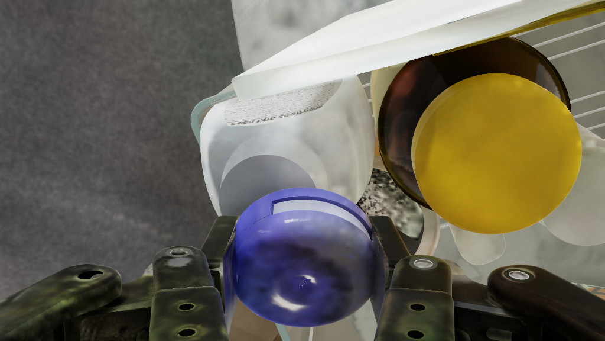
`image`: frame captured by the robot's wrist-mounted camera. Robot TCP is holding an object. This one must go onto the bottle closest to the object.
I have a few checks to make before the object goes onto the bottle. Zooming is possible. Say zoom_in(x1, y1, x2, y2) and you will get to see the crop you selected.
zoom_in(170, 31, 480, 341)
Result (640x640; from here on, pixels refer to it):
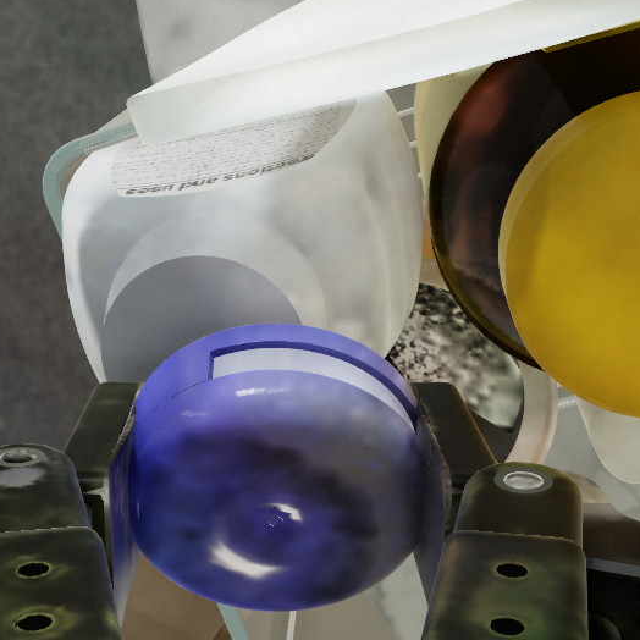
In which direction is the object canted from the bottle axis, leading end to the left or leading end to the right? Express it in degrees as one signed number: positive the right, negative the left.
-8
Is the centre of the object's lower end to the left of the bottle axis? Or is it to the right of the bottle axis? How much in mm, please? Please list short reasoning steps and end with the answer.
Leading end at (276,438), bottle at (203,355)
Gap along the axis ≈ 11.9 mm
Pushed straight on, it lands at (283,402)
Its miss has a component of 89.6 px to the right
Scale that way ≈ 6.86 px/mm
Offset = 89.6 / 6.86 = 13.1 mm
So: right, 13.1 mm
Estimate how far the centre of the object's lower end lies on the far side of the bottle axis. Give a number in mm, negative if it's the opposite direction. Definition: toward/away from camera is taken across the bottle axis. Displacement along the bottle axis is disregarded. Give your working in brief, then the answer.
Leading end at (276,438), bottle at (203,355)
Gap along the axis ≈ 11.9 mm
Pushed straight on, it lands at (283,402)
Its miss has a component of 23.3 px further from the camera
Scale that way ≈ 6.29 px/mm
Offset = 23.3 / 6.29 = 3.7 mm
So: 3.7
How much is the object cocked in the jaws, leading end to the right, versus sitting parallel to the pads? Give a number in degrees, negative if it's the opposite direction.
1
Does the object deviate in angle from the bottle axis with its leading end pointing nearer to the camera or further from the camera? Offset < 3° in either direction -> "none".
nearer
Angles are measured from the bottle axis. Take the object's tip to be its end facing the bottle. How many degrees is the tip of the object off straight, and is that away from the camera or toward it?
15°, toward the camera
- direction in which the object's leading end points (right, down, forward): [0.01, -0.58, 0.81]
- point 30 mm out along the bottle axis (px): (168,448)
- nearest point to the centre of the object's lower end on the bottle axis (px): (190,388)
